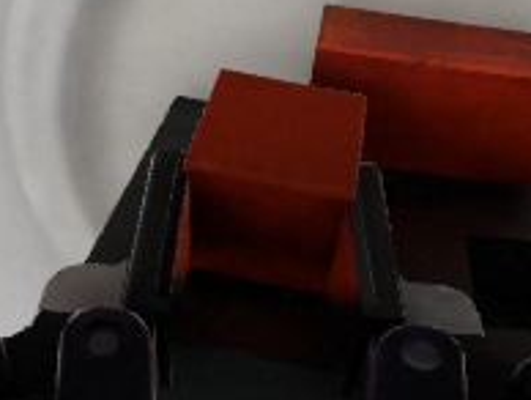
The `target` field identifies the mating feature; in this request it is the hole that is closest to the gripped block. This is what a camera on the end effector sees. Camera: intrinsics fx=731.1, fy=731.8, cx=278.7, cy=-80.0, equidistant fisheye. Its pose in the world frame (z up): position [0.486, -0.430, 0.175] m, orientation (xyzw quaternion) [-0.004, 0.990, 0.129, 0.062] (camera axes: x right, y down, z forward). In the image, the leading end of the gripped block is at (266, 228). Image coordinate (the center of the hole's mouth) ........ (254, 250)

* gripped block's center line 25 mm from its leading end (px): (279, 141)
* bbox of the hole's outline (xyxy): [165, 197, 332, 310]
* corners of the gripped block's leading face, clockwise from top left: (213, 166), (344, 192), (328, 296), (178, 265)
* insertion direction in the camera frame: [-0.10, 0.96, 0.27]
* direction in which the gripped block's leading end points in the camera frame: [-0.11, 0.89, 0.45]
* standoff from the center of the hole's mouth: 5.1 mm
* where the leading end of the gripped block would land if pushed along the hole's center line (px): (264, 246)
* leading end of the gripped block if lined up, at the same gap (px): (256, 231)
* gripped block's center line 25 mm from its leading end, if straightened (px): (279, 125)

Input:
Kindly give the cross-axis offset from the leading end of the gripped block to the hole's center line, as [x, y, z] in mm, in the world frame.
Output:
[1.7, -0.2, 1.7]

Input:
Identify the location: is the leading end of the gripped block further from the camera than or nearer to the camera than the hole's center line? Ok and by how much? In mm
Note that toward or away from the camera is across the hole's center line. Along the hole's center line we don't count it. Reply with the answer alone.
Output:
further, 1.5 mm

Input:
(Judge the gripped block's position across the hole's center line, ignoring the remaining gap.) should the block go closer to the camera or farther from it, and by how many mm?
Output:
closer to the camera, 1.5 mm

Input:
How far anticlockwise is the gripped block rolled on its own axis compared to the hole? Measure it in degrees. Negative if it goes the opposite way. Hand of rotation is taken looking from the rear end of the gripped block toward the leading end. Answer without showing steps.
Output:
-1

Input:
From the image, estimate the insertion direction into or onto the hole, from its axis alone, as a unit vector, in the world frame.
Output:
[0.11, 0.99, 0.00]

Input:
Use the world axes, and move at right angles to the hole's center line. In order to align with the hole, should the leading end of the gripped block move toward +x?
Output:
yes

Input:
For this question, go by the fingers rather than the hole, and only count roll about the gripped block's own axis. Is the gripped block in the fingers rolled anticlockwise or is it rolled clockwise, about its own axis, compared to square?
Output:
clockwise

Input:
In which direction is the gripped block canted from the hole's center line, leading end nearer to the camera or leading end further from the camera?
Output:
further

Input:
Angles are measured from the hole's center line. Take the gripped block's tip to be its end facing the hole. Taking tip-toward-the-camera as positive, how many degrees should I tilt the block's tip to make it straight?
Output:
11 degrees

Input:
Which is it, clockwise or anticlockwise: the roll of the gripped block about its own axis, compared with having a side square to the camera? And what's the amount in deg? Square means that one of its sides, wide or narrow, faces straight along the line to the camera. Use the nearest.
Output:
clockwise, 4°
